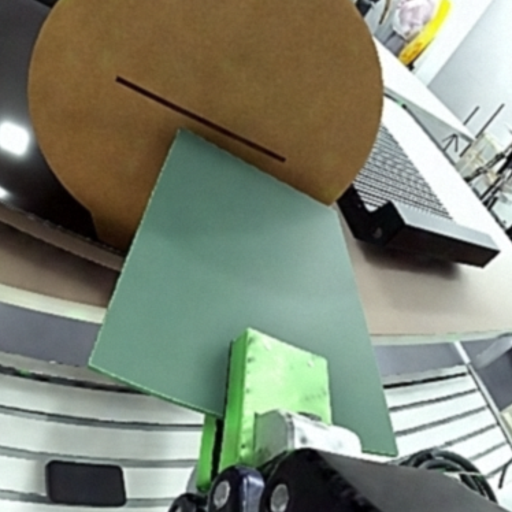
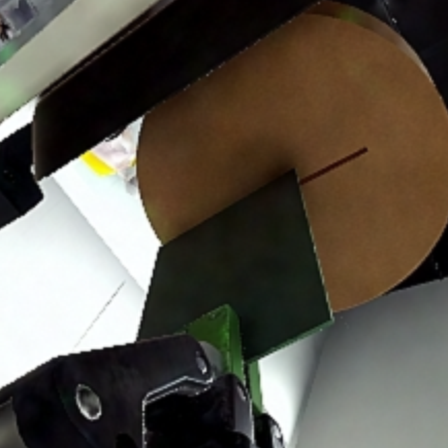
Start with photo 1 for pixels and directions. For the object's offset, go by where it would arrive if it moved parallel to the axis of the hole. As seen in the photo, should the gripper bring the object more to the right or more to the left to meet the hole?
It should bring it more to the left.
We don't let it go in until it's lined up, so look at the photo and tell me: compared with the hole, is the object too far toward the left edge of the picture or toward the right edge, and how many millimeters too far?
Toward the right edge, 22.8 mm
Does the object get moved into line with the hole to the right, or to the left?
left
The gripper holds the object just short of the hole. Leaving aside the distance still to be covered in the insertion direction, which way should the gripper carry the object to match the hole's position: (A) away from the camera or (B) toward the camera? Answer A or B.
B
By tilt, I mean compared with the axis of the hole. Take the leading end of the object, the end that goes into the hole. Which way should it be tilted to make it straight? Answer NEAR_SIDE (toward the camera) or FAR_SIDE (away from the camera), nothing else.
NEAR_SIDE
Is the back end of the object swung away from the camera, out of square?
No
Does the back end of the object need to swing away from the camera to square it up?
Yes
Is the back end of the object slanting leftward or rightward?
It slants leftward.
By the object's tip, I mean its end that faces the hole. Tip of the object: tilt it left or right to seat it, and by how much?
Left by 4.5°
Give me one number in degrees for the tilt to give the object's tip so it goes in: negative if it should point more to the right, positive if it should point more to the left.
+4.5°
